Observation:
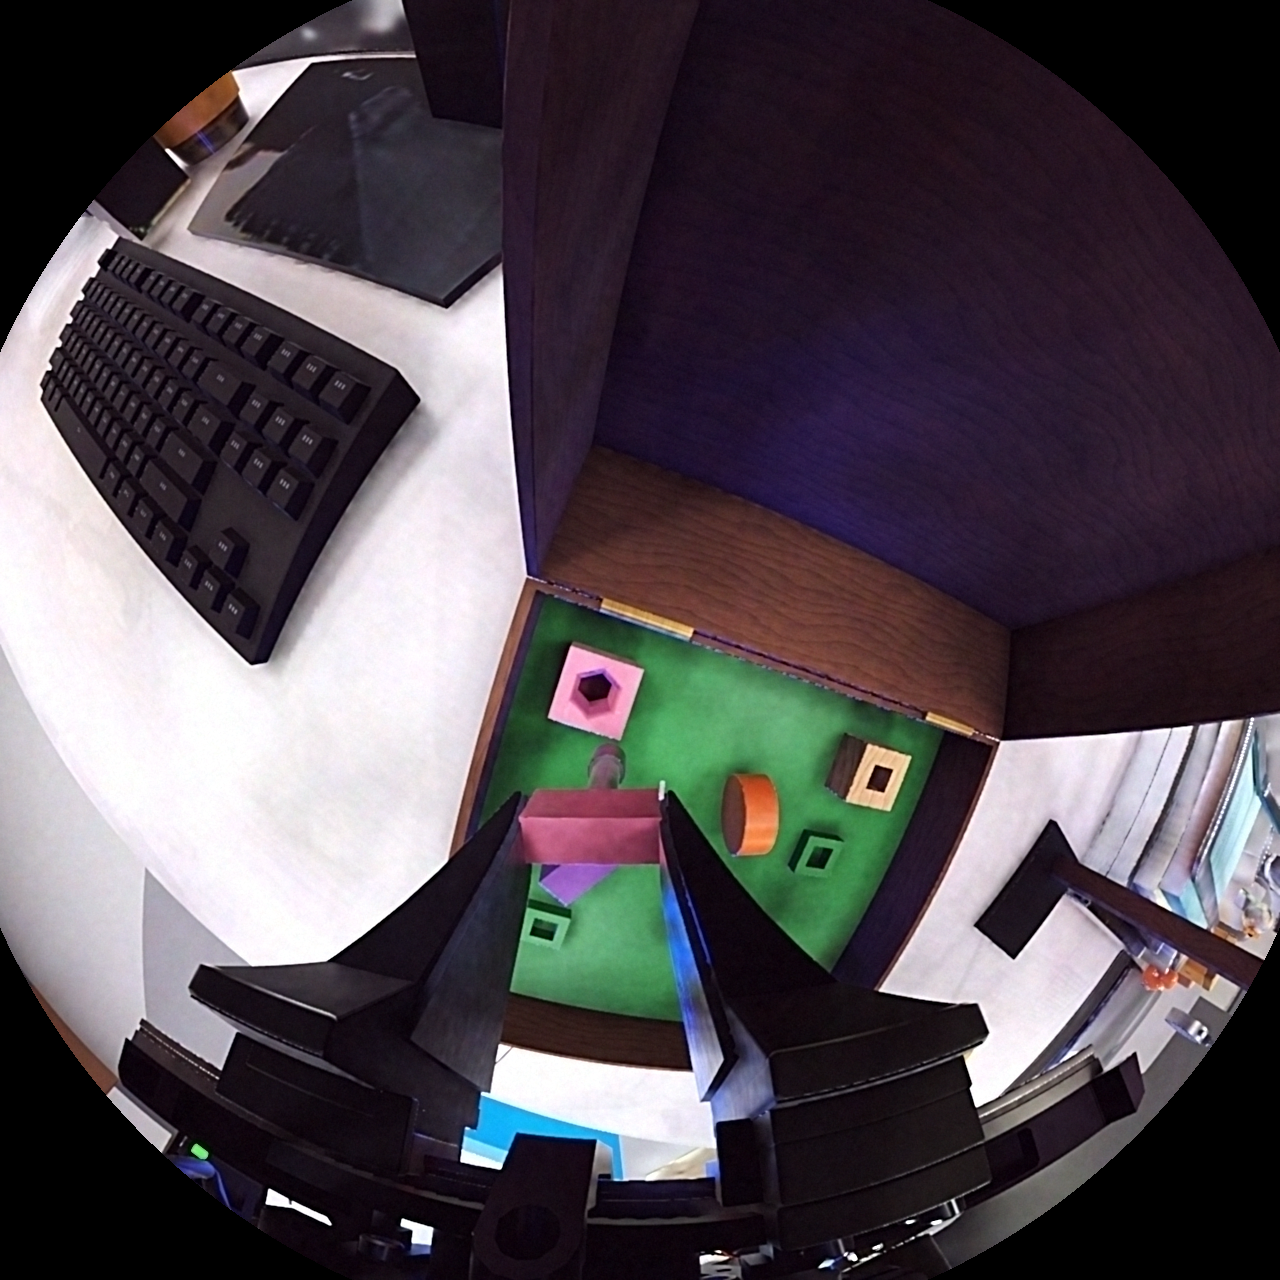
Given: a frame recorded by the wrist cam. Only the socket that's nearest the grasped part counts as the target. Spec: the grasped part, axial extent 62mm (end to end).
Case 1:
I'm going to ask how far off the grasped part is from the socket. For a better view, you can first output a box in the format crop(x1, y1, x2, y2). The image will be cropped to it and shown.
crop(460, 630, 710, 880)
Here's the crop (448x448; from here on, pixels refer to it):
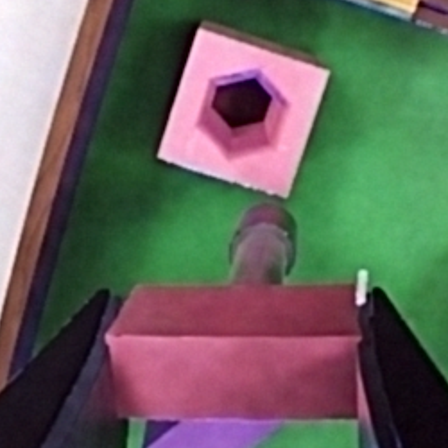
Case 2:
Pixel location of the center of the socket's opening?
[243, 115]
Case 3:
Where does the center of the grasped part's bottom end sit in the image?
[267, 231]
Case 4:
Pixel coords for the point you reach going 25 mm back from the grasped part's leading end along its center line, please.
[257, 276]
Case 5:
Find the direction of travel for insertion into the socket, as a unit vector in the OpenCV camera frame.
[-0.10, -0.06, 0.99]
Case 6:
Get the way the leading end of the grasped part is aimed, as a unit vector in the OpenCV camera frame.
[0.00, -0.05, 1.00]
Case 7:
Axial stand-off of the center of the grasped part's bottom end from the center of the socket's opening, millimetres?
Hard to tell from nearly end-on: probably 5 to 23 mm. A look from the side would settle it.
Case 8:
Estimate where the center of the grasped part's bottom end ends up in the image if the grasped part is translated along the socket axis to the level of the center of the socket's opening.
[265, 220]
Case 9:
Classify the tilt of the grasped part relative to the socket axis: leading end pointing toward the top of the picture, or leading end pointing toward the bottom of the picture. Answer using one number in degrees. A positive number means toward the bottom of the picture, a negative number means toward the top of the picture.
1
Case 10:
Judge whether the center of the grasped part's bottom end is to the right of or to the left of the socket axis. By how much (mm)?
Right, 4.0 mm
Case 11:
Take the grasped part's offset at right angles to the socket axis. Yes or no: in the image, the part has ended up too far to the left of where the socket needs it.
No
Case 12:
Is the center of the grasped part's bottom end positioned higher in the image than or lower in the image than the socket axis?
Lower
